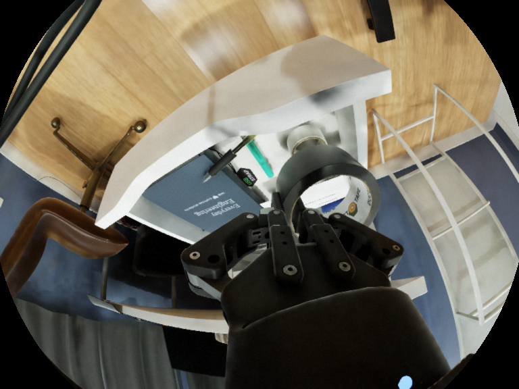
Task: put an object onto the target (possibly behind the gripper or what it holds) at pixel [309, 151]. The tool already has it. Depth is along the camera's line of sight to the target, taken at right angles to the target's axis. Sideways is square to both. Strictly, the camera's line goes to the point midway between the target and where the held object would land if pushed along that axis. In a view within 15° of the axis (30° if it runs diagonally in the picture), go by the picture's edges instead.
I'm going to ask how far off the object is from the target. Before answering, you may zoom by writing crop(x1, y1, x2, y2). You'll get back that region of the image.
crop(250, 130, 390, 270)
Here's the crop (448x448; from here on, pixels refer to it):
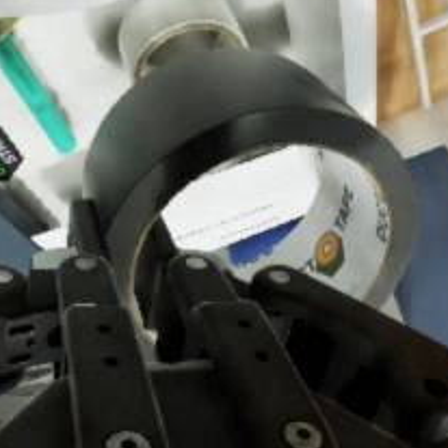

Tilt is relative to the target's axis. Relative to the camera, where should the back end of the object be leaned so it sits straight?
Away from the camera

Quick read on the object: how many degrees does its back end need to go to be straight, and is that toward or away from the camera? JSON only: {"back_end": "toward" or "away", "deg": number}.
{"back_end": "away", "deg": 24}

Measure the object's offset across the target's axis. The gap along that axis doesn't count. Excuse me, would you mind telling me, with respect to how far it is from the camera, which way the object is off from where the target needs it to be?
Too far from the camera

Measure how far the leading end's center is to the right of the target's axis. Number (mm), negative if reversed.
-4

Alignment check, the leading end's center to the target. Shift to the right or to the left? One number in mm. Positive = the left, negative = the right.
-4
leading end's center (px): (221,180)
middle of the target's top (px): (191,68)
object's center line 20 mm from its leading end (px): (239,212)
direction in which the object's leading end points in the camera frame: [-0.01, -0.54, 0.84]
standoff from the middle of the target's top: 48 mm
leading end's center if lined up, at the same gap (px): (231,168)
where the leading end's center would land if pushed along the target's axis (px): (184,81)
